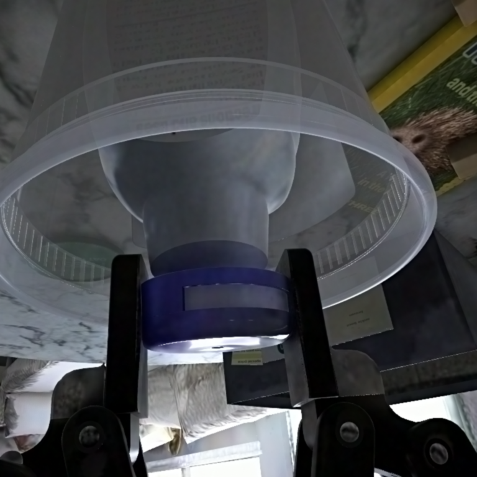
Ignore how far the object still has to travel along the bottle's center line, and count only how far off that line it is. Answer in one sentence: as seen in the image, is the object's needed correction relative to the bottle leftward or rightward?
Its needed correction is leftward.

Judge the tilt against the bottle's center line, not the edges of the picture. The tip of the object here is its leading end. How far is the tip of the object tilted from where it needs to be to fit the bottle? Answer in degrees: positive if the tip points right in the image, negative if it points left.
+2°

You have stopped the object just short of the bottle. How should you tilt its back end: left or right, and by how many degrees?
Right, 2°

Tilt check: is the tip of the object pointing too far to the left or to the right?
right

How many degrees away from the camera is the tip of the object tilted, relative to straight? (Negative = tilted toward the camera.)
-9°

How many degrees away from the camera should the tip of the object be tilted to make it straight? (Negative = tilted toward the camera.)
9°

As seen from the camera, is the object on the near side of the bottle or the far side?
far

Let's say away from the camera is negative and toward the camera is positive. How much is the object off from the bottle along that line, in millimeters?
-4.9 mm
